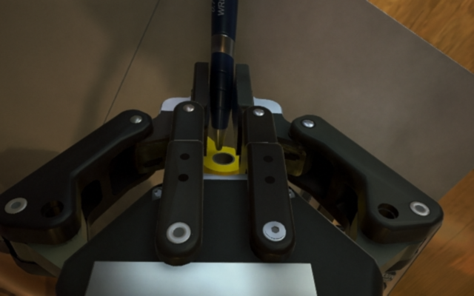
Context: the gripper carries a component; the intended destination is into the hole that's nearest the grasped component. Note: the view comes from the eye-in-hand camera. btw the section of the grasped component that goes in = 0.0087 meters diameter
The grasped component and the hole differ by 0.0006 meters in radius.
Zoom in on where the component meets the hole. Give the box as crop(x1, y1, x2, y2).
crop(170, 80, 270, 180)
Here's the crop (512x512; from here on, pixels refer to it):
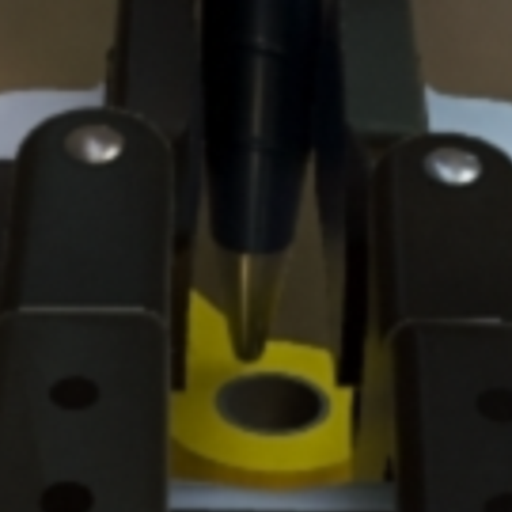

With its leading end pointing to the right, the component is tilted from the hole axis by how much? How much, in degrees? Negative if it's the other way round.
0

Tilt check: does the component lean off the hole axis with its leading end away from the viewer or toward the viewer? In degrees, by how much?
4° away

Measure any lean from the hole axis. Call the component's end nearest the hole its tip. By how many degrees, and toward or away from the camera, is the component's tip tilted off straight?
4 degrees, away from the camera.

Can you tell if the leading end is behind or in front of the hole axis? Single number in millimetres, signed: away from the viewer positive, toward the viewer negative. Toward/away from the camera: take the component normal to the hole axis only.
4

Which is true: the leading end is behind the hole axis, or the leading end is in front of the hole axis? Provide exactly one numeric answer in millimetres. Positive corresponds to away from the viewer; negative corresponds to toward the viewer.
4

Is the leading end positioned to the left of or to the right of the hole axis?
Left

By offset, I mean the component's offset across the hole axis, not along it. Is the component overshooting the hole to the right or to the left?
left

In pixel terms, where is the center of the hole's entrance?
(272, 403)

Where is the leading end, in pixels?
(247, 356)

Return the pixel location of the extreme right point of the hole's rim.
(322, 405)

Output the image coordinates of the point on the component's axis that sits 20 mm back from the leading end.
(254, 189)

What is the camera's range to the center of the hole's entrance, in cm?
19.3 cm

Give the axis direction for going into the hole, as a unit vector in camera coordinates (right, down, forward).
[-0.07, 0.85, 0.52]

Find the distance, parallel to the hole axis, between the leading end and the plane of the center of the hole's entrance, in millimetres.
3 mm

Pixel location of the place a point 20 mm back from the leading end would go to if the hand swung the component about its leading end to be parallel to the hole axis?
(256, 181)

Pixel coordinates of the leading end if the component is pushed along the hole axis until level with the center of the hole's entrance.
(246, 381)
